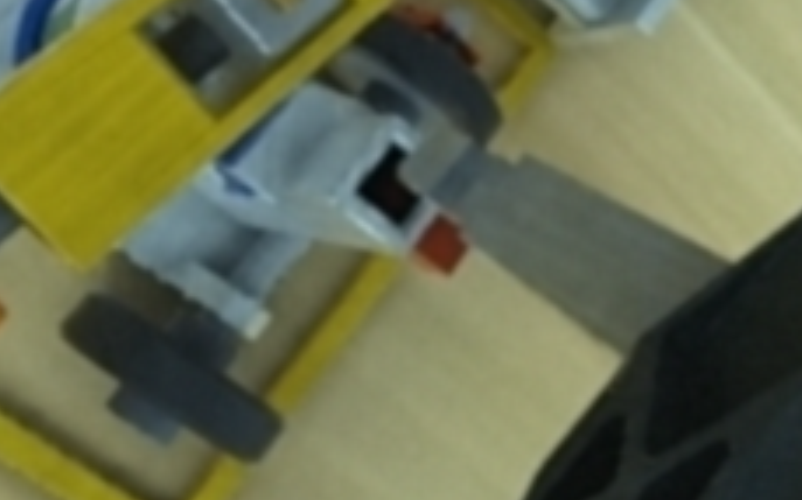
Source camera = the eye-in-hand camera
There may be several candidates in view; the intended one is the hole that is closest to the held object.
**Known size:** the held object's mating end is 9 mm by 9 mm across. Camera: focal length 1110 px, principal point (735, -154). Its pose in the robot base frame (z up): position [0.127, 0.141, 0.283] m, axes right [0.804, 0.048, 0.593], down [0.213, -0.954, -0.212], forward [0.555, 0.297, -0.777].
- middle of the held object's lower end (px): (430, 160)
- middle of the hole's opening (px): (399, 184)
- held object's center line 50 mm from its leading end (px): (604, 272)
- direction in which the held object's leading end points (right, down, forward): [-0.60, -0.01, 0.80]
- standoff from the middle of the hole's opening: 11.3 mm
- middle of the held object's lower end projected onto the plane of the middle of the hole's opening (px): (401, 159)
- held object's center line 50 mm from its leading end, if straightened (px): (605, 163)
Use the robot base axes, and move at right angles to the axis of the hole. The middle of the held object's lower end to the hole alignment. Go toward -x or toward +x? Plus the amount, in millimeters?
+x, 0.1 mm
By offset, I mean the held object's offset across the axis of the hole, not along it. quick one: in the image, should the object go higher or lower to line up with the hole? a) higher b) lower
b
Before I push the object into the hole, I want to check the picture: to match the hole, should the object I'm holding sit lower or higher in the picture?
lower
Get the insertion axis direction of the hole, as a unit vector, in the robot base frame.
[0.00, 0.00, -1.00]
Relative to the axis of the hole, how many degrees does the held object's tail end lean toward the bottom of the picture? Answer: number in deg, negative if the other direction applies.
13
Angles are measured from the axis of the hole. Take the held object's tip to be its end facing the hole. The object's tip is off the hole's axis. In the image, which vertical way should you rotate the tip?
Down
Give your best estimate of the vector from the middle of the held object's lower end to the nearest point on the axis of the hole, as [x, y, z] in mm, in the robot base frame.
[0.1, -3.6, 0.0]
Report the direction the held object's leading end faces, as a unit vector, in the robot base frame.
[-0.04, 0.22, -0.97]
